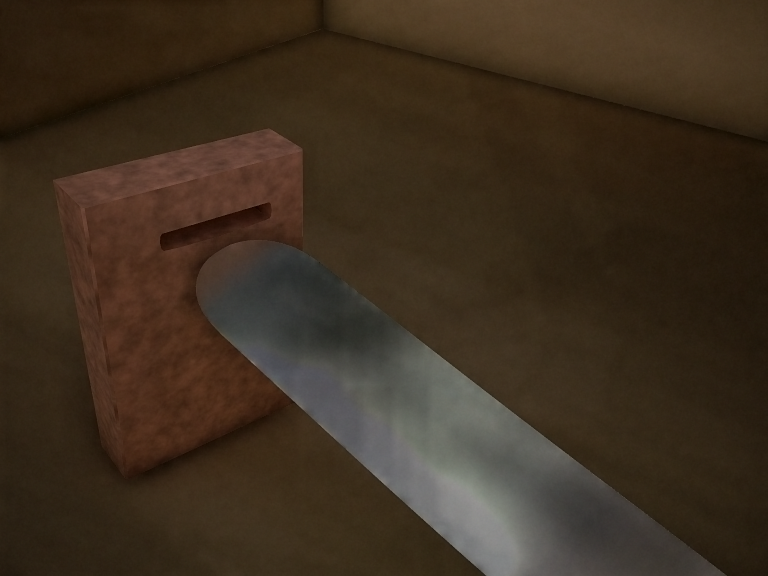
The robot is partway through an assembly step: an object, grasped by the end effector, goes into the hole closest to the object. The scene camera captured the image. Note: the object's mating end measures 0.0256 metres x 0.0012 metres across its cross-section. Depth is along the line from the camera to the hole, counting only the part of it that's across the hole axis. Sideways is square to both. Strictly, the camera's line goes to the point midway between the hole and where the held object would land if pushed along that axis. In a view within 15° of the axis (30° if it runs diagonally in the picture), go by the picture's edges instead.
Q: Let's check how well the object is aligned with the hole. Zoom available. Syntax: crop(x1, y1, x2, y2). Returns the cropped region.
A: crop(40, 90, 480, 530)
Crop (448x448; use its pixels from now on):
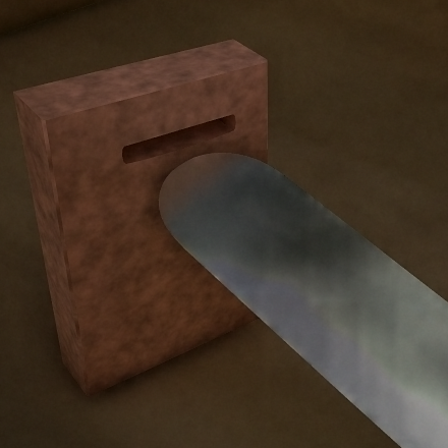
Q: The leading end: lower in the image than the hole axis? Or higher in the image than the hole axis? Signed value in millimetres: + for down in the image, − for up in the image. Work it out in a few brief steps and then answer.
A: Leading end at (181, 165), hole at (181, 139)
Gap along the axis ≈ 3.2 mm
Pushed straight in, it lands at (174, 159)
Its miss has a component of 20.0 px down in the image
Scale that way ≈ 4.36 px/mm
Offset = 20.0 / 4.36 = 4.6 mm
Final answer: 4.6
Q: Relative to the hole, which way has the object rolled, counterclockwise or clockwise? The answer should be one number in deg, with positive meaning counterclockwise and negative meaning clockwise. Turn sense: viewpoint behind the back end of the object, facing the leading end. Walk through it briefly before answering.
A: Across its leading end, its midline runs from (160, 178) to (201, 151)
Matched to the hole, that would run from (159, 173) to (202, 156)
So it's rolled about 14° counterclockwise
Final answer: 14
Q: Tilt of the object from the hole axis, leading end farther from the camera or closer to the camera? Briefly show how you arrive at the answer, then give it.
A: Leading end at (181, 165)
50 mm back along its center line: (330, 290)
If it were straight, that would be at (312, 276)
The difference has a component of 26.2 px farther from the camera
At about 3.11 px/mm, that's 26.2 / 3.11 = 8.4 mm
Its back end leans asin(8.4 / 50) = 10° that way, so its leading end points closer to the camera
Final answer: closer
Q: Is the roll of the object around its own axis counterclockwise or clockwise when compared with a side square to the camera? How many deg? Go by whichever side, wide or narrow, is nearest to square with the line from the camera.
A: 24° clockwise
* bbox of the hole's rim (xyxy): [122, 114, 235, 163]
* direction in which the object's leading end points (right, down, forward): [-0.70, -0.52, 0.49]
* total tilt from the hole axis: 10°
